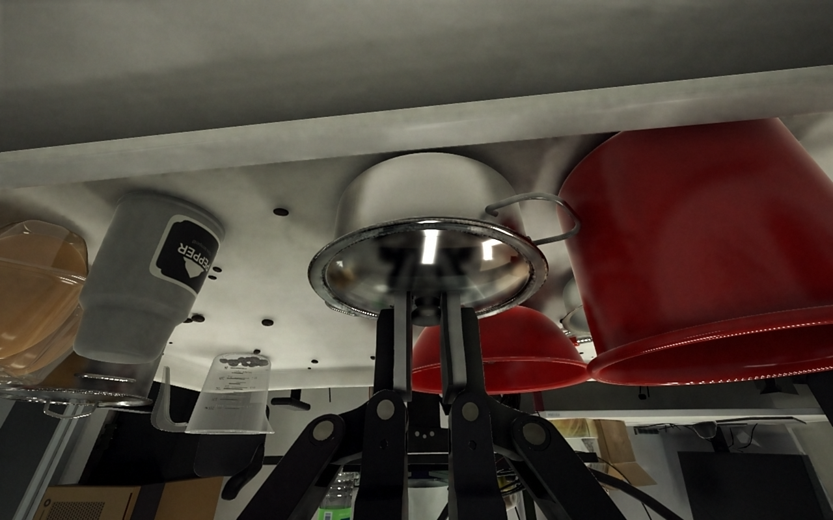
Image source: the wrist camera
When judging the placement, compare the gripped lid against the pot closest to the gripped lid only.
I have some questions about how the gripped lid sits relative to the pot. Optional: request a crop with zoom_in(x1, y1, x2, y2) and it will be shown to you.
zoom_in(110, 70, 530, 490)
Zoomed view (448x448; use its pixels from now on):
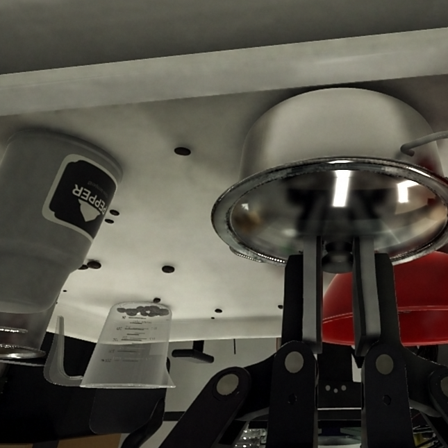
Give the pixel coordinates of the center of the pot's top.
x=341, y=227
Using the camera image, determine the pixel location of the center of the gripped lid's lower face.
x=337, y=226
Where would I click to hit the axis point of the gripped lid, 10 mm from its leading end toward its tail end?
x=338, y=250
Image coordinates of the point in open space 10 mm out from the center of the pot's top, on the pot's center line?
x=341, y=249
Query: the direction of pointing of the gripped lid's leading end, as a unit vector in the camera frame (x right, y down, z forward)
[-0.01, -0.87, 0.49]
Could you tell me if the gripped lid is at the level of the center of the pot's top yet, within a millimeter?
No
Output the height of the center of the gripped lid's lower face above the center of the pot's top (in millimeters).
4.2
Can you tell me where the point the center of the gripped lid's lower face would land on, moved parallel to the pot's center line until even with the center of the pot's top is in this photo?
x=337, y=217
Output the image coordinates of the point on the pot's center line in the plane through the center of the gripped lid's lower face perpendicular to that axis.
x=341, y=236
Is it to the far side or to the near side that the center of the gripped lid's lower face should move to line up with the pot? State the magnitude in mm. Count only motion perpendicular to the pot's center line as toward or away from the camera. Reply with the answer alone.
9.5 mm to the far side
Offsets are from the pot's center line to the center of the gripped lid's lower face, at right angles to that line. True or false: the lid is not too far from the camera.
True
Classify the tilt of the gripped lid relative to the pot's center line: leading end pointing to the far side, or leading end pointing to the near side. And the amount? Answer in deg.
0.5 deg to the near side
